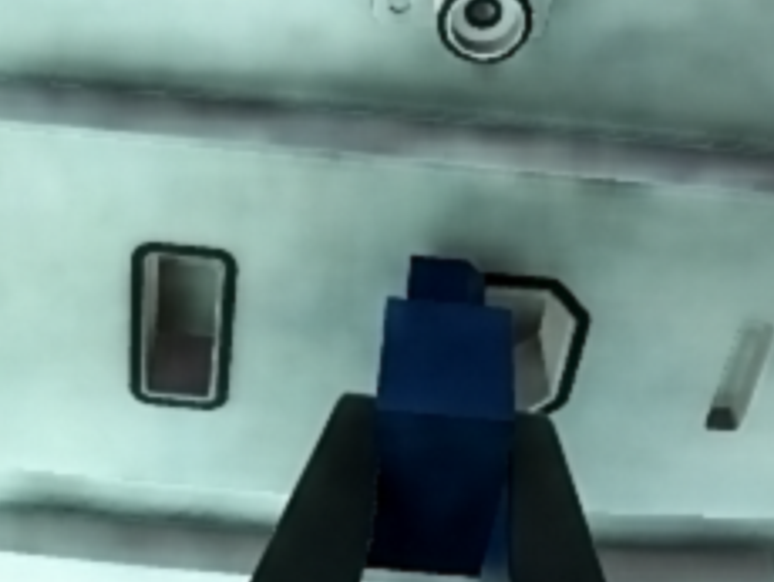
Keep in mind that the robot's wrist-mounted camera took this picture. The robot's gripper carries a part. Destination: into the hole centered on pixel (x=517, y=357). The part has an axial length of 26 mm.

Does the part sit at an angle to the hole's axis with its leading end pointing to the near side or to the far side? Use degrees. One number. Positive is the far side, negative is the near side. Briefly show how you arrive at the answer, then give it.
If it were straight, the part would be seen about 40° from end-on
It's seen about 39° from end-on
Its back end leans 40 - 39 = 1° to the near side, so its leading end points to the far side
Answer: 1

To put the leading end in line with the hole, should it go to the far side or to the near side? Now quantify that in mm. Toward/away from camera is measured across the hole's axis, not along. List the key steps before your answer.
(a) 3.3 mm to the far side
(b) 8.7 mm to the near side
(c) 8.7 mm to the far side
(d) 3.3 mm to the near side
Leading end at [440, 321], hole at [517, 357]
Gap along the axis ≈ 2.6 mm
Pushed straight in, it lands at [439, 306]
Its miss has a component of 60.5 px to the near side
Scale that way ≈ 6.95 px/mm
Offset = 60.5 / 6.95 = 8.7 mm
Answer: c

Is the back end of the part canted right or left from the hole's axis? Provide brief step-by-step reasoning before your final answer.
Leading end at [440, 321]
20 mm back along its center line: [435, 452]
If it were straight, that would be at [453, 455]
The difference has a component of 16.9 px left
At about 10.57 px/mm, that's 16.9 / 10.57 = 1.6 mm
Its back end leans asin(1.6 / 20) = 5° that way, so its leading end points right
Answer: left

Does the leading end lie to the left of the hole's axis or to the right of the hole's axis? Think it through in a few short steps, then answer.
Leading end at [440, 321], hole at [517, 357]
Gap along the axis ≈ 2.6 mm
Pushed straight in, it lands at [439, 306]
Its miss has a component of 71.0 px left
Scale that way ≈ 9.15 px/mm
Offset = 71.0 / 9.15 = 7.8 mm
Answer: left

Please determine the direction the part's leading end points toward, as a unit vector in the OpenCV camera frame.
[0.02, -0.54, 0.84]

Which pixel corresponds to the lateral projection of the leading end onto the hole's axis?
[519, 372]

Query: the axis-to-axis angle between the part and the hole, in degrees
5 deg
